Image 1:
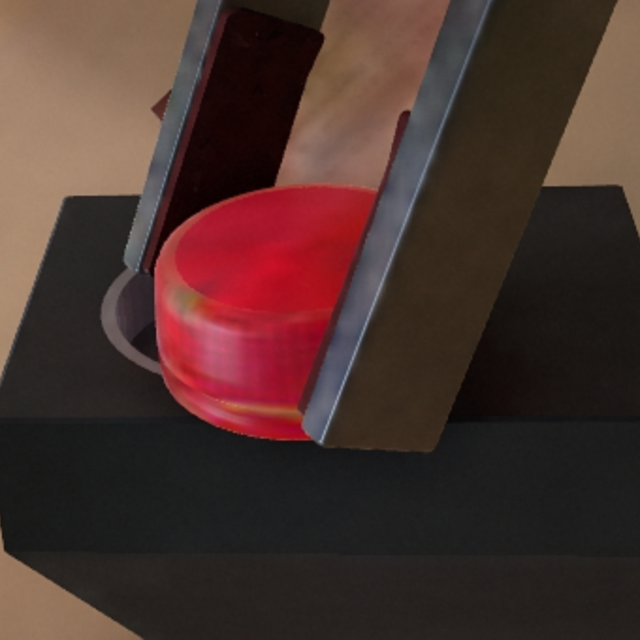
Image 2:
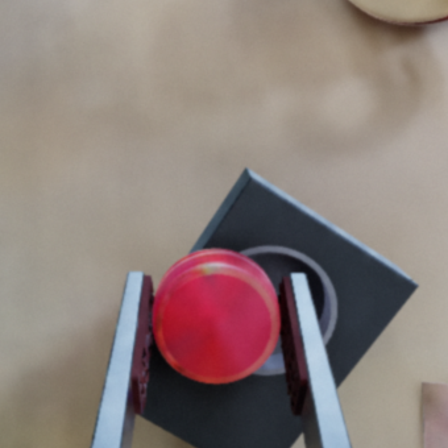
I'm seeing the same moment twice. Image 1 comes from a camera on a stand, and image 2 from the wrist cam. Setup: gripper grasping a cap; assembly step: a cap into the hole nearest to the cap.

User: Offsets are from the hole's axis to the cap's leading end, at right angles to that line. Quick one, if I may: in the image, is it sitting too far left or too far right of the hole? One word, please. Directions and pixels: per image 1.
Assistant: right
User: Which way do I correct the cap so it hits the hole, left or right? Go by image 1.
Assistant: left
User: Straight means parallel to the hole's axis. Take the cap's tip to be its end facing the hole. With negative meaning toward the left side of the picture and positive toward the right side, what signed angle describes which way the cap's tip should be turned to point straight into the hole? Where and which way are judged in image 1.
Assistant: -3°
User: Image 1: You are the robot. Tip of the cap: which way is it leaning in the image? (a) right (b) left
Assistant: a
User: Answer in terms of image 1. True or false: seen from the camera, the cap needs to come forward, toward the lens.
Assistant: False
